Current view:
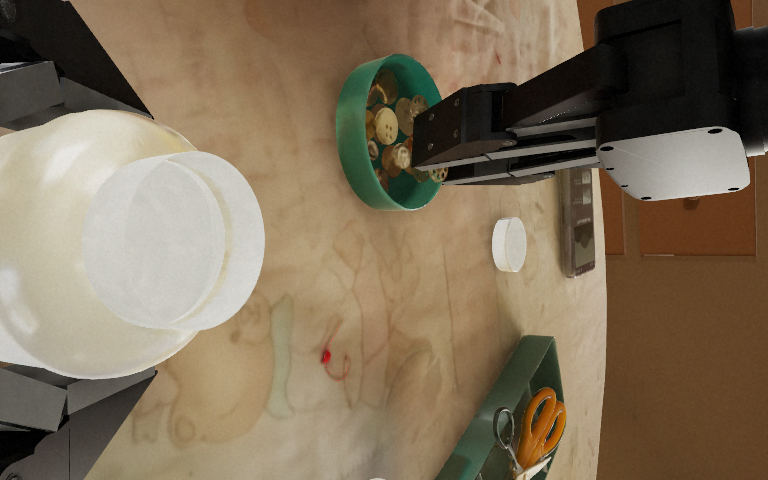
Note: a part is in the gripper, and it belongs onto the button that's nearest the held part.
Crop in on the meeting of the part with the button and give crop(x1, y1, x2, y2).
crop(320, 110, 450, 240)
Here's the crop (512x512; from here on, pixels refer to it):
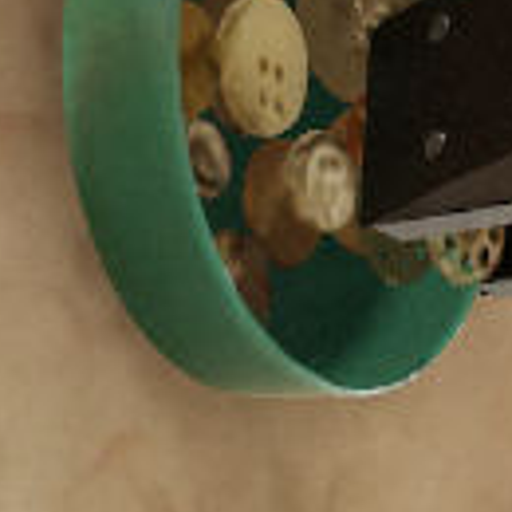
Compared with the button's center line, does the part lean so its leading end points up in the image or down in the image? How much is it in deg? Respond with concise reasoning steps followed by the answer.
Leading end at (398, 206)
10 mm back along its center line: (464, 205)
If it were straight, that would be at (465, 199)
The difference has a component of 5.5 px down in the image
At about 7.89 px/mm, that's 5.5 / 7.89 = 0.7 mm
Its rear end leans asin(0.7 / 10) = 4° that way, so its leading end points up in the image
So: Up, 4 degrees
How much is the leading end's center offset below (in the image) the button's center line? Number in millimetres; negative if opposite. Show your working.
Leading end at (398, 206), button at (237, 293)
Gap along the axis ≈ 30.0 mm
Pushed straight on, it lands at (213, 225)
Its miss has a component of 70.7 px up in the image
Scale that way ≈ 7.24 px/mm
Offset = 70.7 / 7.24 = 9.8 mm
So: -9.8
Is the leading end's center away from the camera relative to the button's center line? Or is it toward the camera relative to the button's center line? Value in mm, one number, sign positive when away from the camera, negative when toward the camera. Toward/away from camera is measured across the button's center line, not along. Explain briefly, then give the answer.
Leading end at (398, 206), button at (237, 293)
Gap along the axis ≈ 30.0 mm
Pushed straight on, it lands at (213, 225)
Its miss has a component of 18.4 px toward the camera
Scale that way ≈ 4.21 px/mm
Offset = 18.4 / 4.21 = 4.4 mm
So: -4.4
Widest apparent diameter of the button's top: 128 px
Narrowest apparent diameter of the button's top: 74 px
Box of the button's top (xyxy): [199, 230, 273, 357]
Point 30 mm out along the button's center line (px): (421, 279)
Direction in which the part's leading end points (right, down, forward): [-0.80, -0.07, 0.59]
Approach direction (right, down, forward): [-0.81, 0.01, 0.58]
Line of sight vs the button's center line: 54 degrees
